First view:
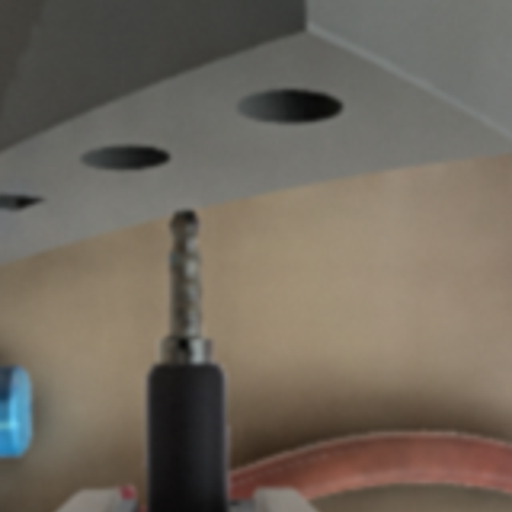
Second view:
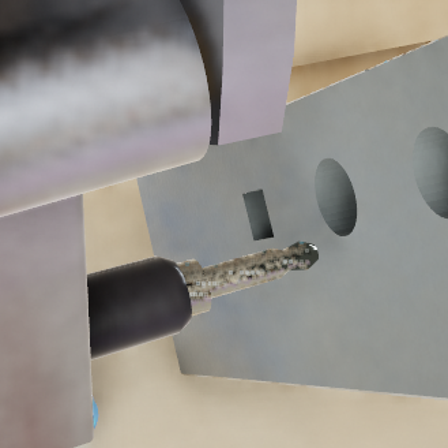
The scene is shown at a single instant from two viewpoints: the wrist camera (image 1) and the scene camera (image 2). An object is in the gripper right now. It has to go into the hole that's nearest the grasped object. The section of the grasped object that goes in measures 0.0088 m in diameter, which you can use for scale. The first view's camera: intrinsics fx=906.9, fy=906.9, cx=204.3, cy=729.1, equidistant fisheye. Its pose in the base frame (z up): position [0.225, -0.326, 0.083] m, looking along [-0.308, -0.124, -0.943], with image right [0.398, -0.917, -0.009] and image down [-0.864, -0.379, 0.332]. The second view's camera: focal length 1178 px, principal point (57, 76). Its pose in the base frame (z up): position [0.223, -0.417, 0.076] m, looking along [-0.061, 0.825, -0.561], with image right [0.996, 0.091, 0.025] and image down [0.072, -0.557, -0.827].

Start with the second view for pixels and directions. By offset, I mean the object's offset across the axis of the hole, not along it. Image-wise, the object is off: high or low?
Low
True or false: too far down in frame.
True
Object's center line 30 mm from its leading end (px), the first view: (187, 478)
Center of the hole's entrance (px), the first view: (125, 158)
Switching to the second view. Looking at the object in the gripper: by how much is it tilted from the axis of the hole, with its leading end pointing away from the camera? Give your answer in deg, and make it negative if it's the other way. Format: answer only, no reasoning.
-3
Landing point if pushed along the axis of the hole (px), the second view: (359, 241)
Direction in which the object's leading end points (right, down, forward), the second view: [0.95, -0.22, 0.23]
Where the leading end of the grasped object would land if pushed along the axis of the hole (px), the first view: (184, 160)
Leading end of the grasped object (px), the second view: (316, 251)
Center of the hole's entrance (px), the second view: (335, 197)
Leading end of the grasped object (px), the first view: (184, 209)
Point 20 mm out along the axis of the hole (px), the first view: (127, 336)
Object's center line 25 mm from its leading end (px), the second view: (112, 309)
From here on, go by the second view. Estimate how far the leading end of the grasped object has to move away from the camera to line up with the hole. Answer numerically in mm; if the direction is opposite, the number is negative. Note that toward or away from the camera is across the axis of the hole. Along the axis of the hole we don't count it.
3.0
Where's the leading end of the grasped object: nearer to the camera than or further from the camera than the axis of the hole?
Nearer
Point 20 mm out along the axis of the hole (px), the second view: (182, 230)
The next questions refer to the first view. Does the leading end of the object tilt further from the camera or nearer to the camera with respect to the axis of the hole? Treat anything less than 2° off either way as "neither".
Nearer
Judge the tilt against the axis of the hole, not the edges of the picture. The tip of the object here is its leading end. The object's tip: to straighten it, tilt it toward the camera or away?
Away, by 4°.
